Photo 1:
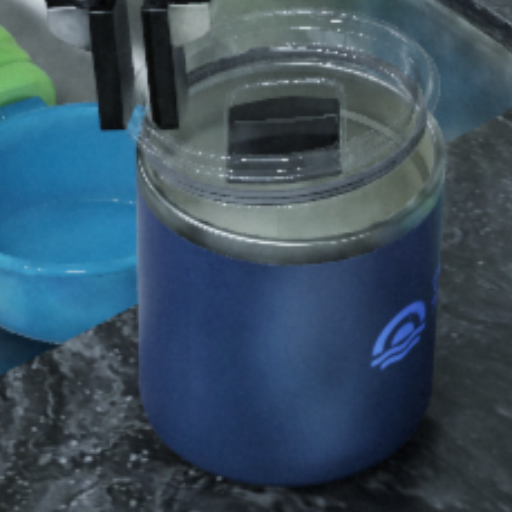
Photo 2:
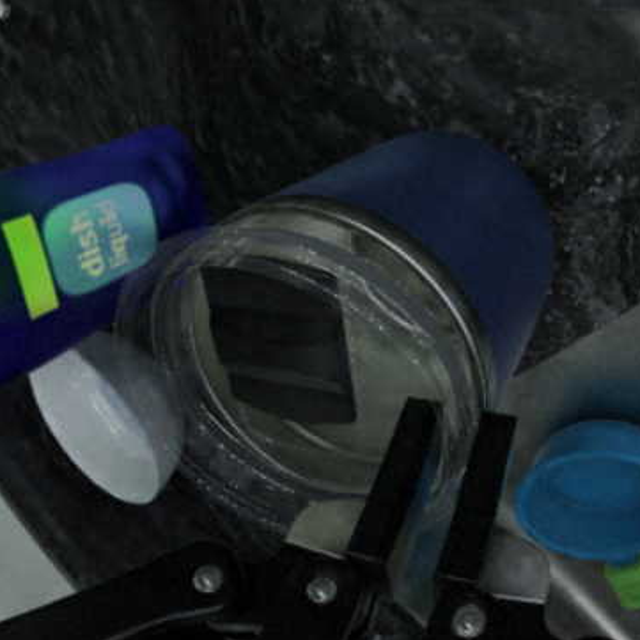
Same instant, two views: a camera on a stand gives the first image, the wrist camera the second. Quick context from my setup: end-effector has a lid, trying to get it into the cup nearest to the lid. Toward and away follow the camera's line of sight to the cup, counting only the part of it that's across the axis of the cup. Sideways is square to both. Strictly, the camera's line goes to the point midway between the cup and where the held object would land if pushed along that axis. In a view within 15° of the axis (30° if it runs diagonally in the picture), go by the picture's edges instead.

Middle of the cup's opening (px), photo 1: (292, 145)
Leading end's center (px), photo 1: (286, 135)
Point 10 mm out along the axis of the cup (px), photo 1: (293, 118)
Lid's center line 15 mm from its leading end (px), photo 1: (282, 91)
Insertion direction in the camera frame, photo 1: [-0.11, 0.82, 0.57]
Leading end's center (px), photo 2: (303, 376)
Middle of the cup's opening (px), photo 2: (313, 373)
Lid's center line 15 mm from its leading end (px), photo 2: (274, 416)
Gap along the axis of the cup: 6.8 mm
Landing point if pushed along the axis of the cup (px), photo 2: (317, 362)
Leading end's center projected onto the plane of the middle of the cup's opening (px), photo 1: (286, 153)

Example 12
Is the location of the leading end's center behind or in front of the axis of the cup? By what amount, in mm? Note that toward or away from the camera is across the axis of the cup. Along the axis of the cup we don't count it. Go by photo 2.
In front, 3.9 mm

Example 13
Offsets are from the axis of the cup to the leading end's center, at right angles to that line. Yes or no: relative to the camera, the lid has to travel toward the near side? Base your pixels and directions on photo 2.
No

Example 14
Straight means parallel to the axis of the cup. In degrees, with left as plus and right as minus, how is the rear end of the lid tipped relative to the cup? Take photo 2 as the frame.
-8°

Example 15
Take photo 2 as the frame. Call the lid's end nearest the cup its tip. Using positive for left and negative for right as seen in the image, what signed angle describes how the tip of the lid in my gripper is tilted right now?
8°

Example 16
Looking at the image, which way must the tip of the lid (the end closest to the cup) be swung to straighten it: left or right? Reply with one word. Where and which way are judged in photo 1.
left

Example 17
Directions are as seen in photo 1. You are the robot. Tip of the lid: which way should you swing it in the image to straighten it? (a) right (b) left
b
